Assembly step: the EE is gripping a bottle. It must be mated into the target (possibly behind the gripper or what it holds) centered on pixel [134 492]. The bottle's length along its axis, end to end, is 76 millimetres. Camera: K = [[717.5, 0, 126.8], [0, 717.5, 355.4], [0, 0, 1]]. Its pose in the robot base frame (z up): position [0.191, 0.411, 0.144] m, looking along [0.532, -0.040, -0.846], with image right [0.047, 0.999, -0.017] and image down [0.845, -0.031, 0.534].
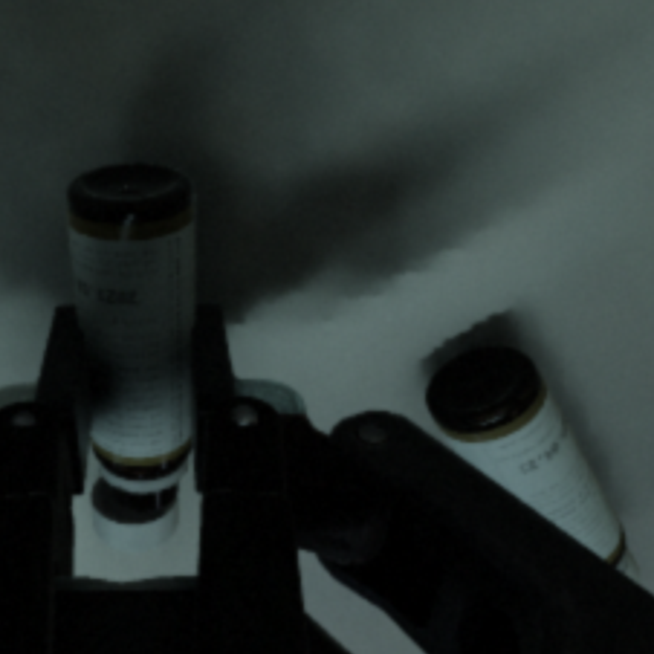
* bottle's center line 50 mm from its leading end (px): (135, 306)
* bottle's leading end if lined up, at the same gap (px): (133, 482)
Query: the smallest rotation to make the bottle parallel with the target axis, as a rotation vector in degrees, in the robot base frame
[0, -1, 0]
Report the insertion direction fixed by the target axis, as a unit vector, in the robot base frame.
[1.00, 0.00, 0.00]
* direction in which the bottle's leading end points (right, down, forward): [0.05, 0.83, 0.55]
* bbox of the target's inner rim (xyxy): [97, 468, 170, 519]
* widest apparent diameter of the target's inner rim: 73 px
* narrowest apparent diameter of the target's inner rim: 50 px
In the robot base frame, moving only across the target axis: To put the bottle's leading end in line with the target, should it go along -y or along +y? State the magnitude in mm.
-y, 2.7 mm
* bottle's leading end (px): (144, 487)
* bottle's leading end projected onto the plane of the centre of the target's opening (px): (145, 497)
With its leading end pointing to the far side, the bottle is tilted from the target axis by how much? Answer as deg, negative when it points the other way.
1
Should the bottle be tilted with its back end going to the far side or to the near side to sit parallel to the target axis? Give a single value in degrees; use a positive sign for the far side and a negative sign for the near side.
1
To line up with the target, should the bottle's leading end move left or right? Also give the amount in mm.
left, 2.6 mm
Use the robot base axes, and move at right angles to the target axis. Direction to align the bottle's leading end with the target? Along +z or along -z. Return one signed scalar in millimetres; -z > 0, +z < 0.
1.8
